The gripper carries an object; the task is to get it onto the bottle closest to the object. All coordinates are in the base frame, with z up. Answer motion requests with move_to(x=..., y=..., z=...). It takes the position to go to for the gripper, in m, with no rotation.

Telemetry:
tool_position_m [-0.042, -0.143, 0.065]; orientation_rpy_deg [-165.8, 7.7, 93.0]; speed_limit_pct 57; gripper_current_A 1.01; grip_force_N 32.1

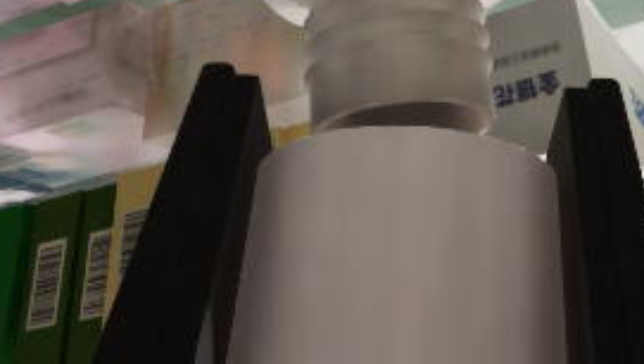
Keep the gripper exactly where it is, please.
move_to(x=-0.042, y=-0.143, z=0.065)

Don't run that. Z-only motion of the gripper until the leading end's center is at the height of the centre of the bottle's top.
move_to(x=-0.042, y=-0.143, z=0.058)
